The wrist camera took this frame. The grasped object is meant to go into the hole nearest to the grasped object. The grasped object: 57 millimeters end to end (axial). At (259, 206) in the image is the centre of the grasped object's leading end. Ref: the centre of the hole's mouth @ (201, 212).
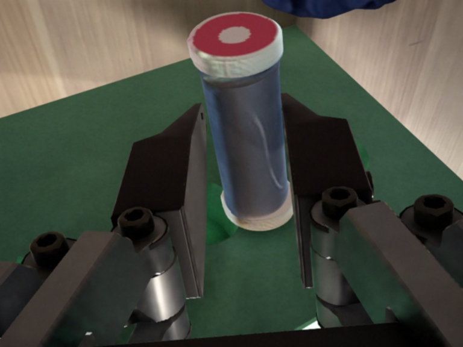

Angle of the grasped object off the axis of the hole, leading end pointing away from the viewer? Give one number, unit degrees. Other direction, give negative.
-5
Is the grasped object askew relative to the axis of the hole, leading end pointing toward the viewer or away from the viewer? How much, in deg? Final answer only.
Toward, 5°
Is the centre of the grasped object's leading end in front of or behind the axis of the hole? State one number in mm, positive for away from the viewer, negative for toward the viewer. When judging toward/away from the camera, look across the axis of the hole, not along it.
-2.2
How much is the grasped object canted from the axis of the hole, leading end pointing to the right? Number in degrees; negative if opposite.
11
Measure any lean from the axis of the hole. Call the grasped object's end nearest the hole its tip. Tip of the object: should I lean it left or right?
Left.
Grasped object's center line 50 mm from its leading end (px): (243, 56)
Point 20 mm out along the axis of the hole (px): (204, 169)
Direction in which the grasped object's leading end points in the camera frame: [0.10, 0.71, 0.69]
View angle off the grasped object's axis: 42°
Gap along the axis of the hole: 9.8 mm
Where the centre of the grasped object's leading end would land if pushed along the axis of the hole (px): (255, 225)
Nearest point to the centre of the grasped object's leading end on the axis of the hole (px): (203, 192)
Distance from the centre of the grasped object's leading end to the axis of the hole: 16.6 mm
